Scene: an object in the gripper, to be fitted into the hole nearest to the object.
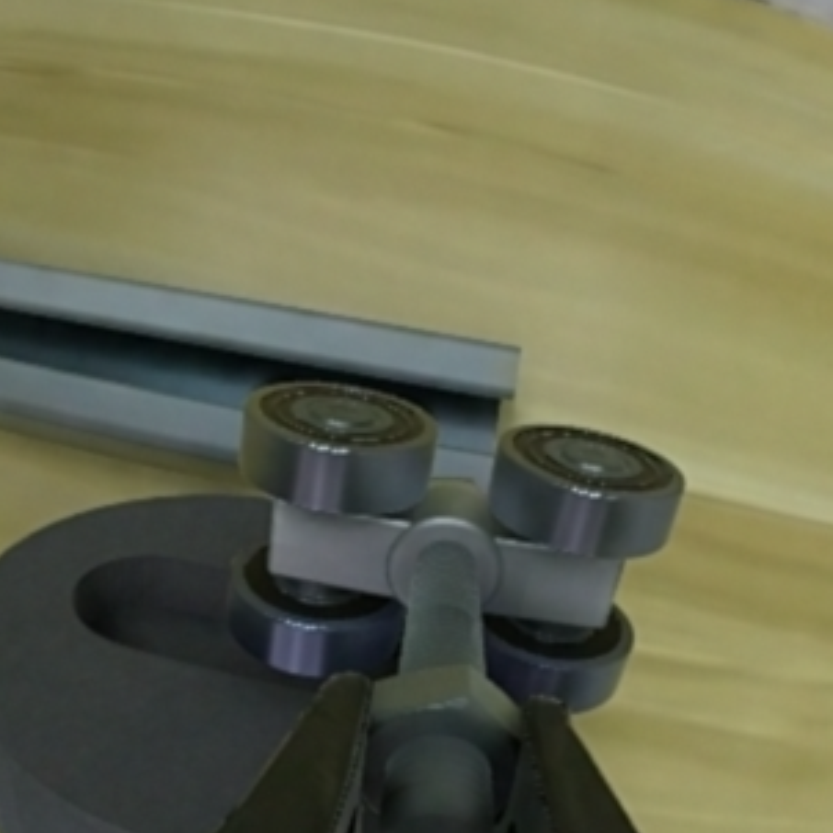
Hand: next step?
Shift the object 34.0 mm left and 4.2 mm away from the camera. Then slide it straight in.

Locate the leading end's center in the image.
x=425, y=646

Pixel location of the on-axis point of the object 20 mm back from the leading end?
x=443, y=563

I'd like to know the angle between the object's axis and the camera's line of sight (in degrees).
55

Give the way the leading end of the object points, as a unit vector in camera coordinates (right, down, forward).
[-0.17, 0.96, 0.24]

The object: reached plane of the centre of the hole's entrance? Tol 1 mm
No

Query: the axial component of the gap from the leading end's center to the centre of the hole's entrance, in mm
3.8

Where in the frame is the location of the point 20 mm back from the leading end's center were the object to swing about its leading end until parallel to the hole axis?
x=443, y=562

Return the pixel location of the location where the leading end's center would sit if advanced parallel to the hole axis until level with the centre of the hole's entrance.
x=421, y=661
